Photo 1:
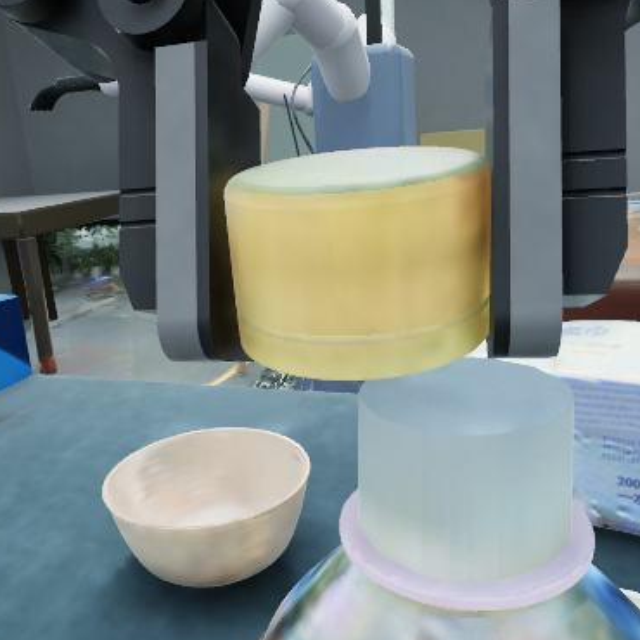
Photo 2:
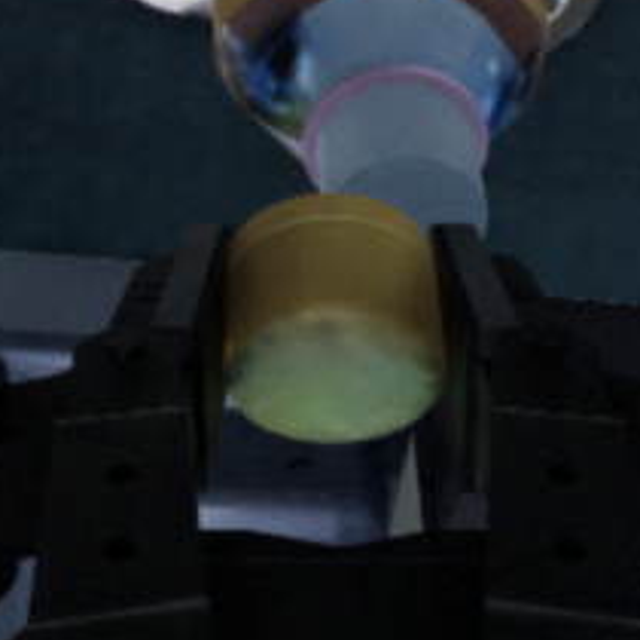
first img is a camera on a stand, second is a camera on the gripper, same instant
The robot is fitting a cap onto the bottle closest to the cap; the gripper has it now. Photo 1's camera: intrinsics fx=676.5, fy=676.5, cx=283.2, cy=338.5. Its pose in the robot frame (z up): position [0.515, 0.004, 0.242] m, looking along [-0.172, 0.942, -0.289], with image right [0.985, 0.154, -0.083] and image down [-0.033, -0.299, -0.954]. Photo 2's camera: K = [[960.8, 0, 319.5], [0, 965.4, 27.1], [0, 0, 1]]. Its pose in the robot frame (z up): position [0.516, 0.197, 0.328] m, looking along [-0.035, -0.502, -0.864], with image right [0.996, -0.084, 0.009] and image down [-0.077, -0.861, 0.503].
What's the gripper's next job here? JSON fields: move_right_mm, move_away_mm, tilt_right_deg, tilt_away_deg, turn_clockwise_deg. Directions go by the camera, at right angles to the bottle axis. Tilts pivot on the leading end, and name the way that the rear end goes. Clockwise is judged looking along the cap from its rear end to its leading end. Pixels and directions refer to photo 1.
{"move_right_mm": 12.6, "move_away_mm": -0.1, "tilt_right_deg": 0, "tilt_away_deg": 5, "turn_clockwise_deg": 0}
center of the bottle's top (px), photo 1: (462, 390)
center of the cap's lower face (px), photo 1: (362, 328)
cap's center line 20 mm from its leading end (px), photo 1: (352, 173)
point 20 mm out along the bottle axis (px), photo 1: (460, 238)
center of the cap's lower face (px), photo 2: (330, 264)
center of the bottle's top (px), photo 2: (405, 222)
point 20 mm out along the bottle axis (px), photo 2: (417, 314)
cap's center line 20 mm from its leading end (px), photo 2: (333, 376)
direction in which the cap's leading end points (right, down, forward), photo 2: [-0.01, -0.58, 0.82]
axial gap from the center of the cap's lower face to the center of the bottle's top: 8.9 mm
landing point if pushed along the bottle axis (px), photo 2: (329, 225)
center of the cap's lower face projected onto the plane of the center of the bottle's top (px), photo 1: (365, 391)
